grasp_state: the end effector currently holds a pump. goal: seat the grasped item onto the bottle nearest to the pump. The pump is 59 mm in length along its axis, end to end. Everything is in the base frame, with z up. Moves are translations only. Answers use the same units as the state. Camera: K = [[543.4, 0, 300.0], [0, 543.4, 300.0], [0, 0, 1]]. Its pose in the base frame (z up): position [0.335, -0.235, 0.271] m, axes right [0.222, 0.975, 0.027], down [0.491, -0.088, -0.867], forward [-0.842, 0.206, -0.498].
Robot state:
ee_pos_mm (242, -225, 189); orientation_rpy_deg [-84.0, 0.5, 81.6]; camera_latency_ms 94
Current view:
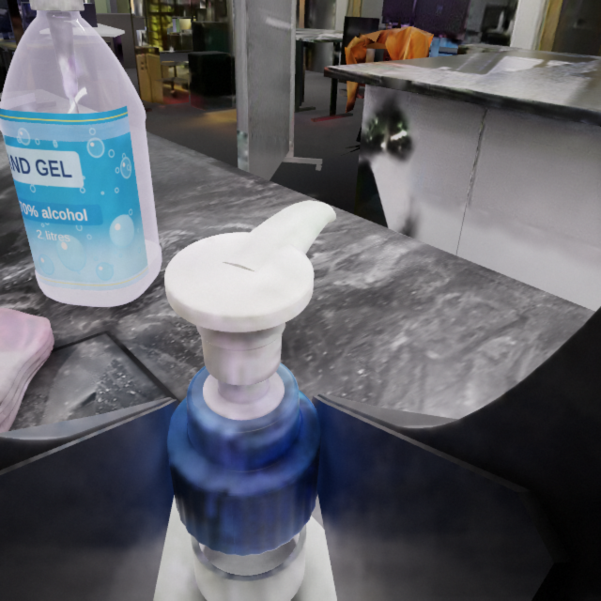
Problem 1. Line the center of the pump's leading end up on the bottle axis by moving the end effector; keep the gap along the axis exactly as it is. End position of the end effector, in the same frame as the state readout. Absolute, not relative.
(242, -225, 189)

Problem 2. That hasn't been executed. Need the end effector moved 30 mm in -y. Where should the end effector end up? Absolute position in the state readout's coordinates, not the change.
(242, -255, 189)
